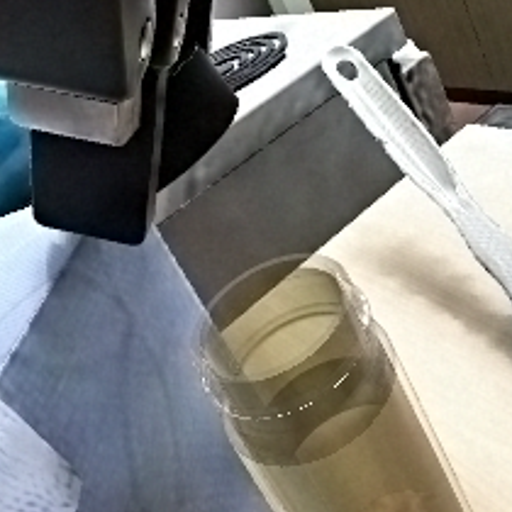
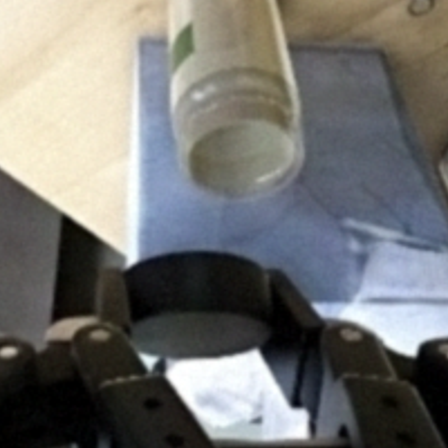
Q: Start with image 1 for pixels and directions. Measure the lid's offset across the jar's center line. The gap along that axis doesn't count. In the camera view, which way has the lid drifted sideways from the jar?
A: To the left
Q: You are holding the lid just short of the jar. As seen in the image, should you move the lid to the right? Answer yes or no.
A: Yes
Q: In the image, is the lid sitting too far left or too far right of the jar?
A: Left
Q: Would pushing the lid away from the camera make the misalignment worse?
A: Yes
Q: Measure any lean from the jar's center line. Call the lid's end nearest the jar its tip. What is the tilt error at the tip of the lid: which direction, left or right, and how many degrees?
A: Right, 8°
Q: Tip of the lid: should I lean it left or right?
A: Left.
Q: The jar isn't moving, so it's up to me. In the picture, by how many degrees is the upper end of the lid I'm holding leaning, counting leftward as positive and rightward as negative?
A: 8°
